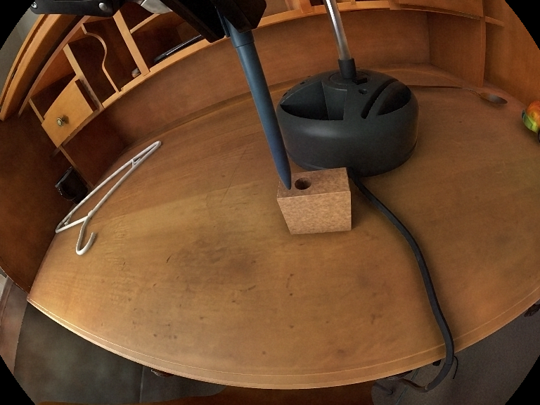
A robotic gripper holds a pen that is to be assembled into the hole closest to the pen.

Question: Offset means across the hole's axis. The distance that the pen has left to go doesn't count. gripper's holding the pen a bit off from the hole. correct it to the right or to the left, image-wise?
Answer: to the right

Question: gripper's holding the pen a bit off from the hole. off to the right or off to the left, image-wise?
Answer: to the left

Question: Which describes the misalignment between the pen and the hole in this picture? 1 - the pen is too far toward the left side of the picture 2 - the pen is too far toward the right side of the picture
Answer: 1

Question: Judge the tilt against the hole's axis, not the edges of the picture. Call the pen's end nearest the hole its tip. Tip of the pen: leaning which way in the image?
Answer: Left

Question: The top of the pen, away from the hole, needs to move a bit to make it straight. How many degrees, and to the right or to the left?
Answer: 1.9° to the left

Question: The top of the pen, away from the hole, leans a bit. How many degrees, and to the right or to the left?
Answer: 1.9° to the right

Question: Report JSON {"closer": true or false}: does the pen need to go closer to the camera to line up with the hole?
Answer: {"closer": false}

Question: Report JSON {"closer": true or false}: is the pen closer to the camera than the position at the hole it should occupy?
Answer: {"closer": true}

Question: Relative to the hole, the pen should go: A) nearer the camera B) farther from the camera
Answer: B
